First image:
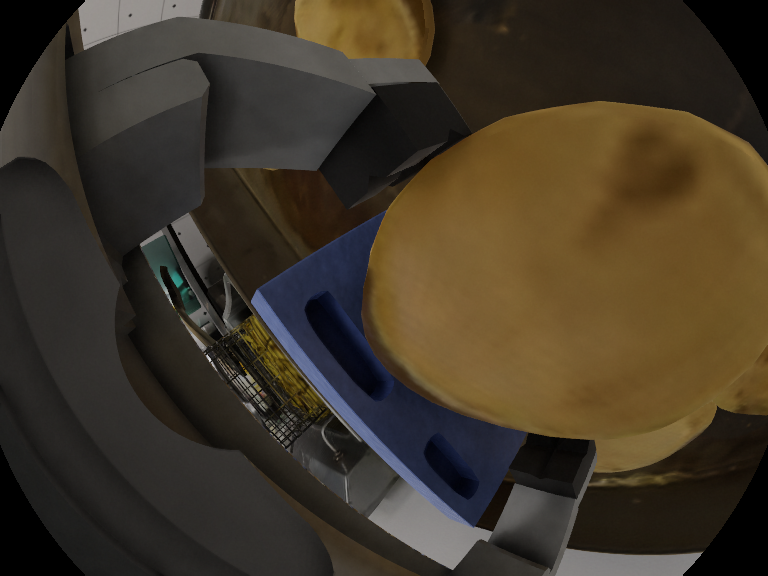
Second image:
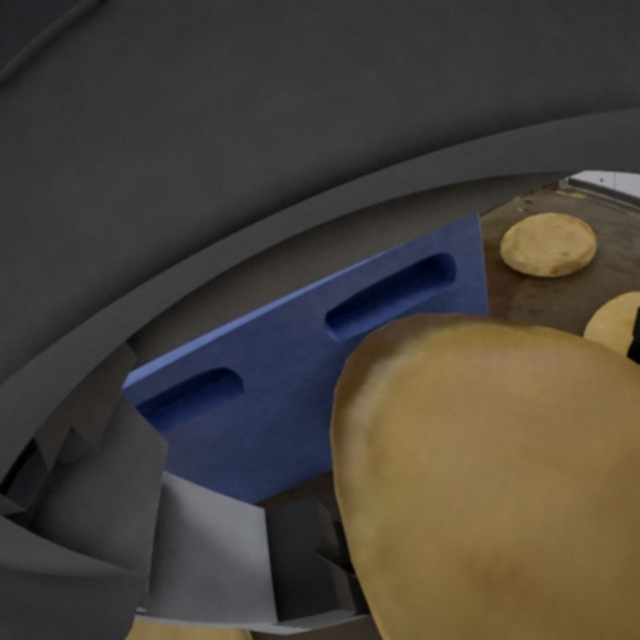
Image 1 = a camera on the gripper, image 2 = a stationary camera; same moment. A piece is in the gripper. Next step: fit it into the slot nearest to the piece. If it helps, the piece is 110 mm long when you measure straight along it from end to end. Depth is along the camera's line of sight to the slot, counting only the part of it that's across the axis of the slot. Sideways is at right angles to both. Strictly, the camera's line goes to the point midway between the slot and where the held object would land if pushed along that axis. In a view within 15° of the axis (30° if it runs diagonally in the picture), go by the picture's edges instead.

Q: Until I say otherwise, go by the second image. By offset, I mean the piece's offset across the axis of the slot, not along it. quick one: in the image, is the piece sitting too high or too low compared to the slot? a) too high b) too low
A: b
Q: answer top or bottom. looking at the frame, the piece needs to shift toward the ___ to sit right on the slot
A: top
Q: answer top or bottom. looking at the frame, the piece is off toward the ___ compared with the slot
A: bottom
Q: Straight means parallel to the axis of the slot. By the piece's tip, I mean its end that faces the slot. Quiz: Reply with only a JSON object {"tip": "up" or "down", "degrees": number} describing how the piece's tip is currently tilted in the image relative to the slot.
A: {"tip": "down", "degrees": 4}
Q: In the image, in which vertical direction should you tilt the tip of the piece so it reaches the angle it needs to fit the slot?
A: Up
